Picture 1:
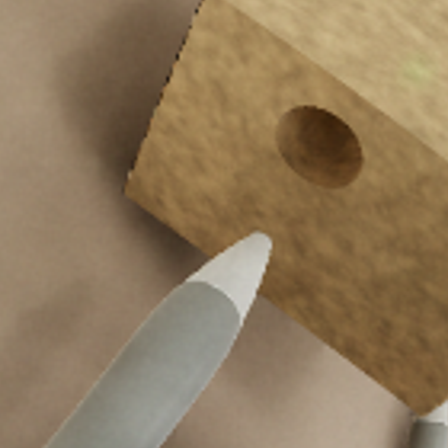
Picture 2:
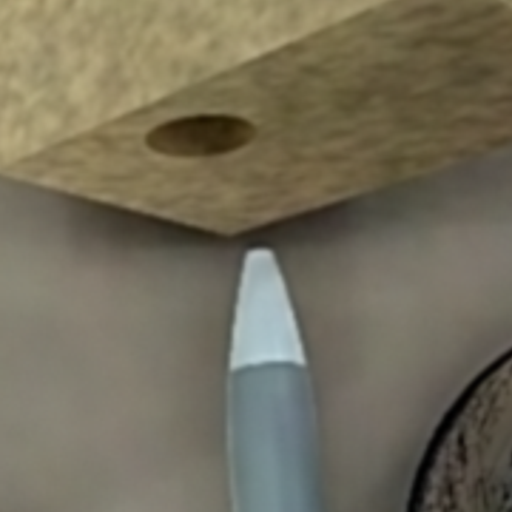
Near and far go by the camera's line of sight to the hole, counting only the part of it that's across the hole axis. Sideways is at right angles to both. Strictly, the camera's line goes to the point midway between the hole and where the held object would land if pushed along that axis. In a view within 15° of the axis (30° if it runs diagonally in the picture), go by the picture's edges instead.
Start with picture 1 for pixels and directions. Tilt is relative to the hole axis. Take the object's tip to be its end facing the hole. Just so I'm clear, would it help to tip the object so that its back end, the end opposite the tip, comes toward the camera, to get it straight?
No
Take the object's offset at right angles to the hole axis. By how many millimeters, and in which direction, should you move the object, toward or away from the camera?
7.5 mm toward the camera
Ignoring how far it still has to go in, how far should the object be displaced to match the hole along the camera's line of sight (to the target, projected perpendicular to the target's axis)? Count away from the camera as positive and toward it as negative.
-7.5 mm
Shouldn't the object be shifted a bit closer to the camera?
Yes
